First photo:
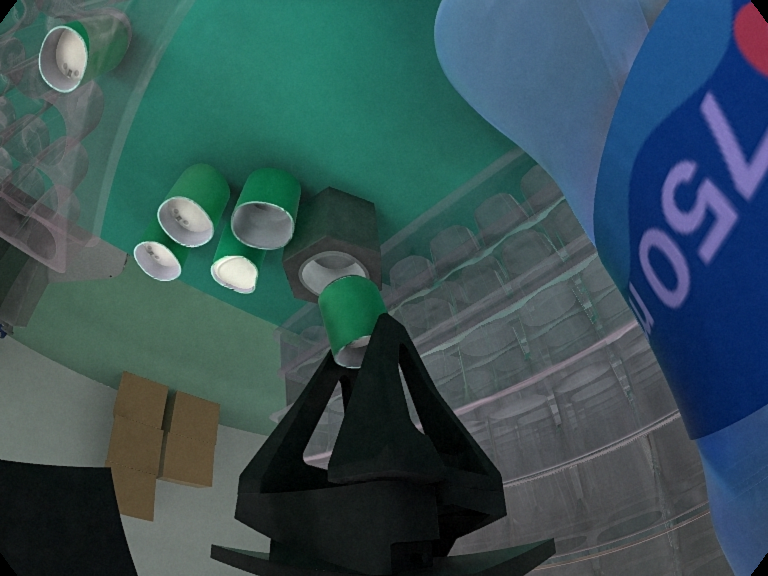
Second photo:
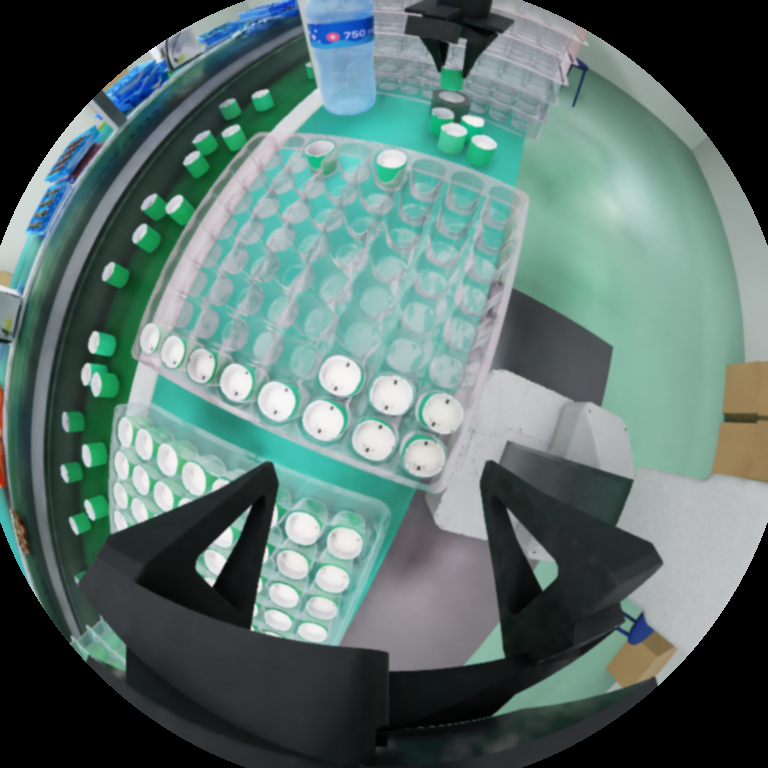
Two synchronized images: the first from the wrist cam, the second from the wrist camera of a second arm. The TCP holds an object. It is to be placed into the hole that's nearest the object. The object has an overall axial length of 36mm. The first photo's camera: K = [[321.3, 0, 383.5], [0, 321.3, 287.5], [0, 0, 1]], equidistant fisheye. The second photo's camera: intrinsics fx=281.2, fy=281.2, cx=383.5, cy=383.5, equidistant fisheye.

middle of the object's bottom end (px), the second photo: x=451, y=90
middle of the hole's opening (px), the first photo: x=334, y=277

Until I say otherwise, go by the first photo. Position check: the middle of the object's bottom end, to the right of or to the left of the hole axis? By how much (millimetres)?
right, 6 mm

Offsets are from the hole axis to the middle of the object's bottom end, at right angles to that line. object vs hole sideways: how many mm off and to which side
6 mm, right

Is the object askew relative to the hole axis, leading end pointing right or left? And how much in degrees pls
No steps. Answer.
left, 13.5°
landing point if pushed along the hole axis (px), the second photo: x=450, y=94

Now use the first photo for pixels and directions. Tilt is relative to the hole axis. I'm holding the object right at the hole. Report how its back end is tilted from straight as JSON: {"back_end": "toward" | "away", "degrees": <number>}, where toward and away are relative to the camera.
{"back_end": "away", "degrees": 2.2}

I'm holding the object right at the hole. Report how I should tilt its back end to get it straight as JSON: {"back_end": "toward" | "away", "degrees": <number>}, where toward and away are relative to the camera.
{"back_end": "toward", "degrees": 2.2}
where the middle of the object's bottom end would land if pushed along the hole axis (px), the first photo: x=346, y=278
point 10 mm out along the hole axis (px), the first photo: x=334, y=292
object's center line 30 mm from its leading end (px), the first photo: x=364, y=341
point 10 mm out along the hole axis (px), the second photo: x=453, y=91
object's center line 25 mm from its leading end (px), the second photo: x=452, y=74
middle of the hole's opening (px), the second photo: x=451, y=96
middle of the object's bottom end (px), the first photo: x=346, y=290

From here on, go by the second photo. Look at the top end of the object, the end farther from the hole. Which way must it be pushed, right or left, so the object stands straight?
Right

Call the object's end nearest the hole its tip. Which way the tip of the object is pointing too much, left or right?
It points too much to the right.
